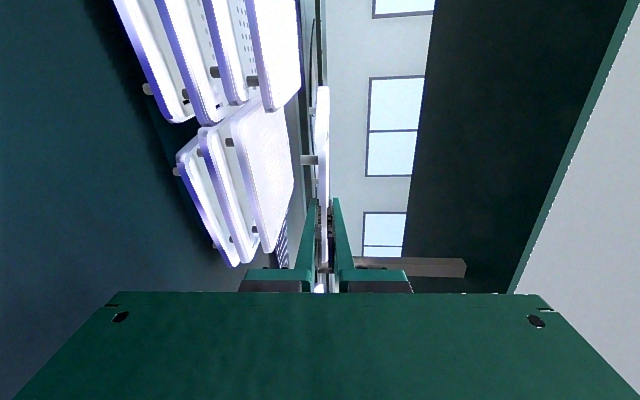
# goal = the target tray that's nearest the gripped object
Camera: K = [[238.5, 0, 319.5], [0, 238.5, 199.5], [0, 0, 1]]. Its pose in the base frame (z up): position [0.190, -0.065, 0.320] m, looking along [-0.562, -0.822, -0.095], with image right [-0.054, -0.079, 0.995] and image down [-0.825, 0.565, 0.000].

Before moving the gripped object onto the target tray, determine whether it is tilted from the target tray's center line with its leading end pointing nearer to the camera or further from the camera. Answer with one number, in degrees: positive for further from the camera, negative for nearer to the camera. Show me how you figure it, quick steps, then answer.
If it were straight, the gripped object would be seen about 82° from end-on
It's seen about 85° from end-on
Its rear end leans 85 - 82 = 3° further from the camera, so its leading end points nearer to the camera
Answer: -3

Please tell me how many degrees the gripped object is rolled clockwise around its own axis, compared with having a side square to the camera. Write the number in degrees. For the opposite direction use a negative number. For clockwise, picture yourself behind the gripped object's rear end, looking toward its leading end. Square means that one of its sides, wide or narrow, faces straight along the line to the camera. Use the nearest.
-35

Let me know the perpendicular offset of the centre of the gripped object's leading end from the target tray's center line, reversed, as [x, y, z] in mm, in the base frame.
[3.3, -9.4, 0.0]

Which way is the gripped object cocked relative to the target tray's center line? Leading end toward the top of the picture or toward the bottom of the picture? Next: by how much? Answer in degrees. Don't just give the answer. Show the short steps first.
Leading end at [308, 173]
10 mm back along its center line: [319, 173]
If it were straight, that would be at [319, 173]
The difference has a component of 0.2 px toward the bottom of the picture
At about 1.13 px/mm, that's 0.2 / 1.13 = 0.2 mm
Its rear end leans asin(0.2 / 10) = 1° that way, so its leading end points toward the top of the picture
Answer: 1° up

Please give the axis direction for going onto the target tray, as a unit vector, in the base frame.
[0.00, 0.00, -1.00]

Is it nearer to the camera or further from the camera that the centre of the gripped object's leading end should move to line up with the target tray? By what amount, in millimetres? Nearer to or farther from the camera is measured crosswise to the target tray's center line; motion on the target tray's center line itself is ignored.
Can't tell exactly from this view: somewhere between 3.0 mm nearer and 12.0 mm further. A closer look or another angle would help.

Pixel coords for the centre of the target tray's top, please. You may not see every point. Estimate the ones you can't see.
[277, 166]

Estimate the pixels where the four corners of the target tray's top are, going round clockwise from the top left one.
[238, 122], [281, 86], [294, 186], [271, 258]

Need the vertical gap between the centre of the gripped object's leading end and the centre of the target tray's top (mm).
30.0

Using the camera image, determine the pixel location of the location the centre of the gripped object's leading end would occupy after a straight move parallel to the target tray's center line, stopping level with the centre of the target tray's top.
[275, 174]
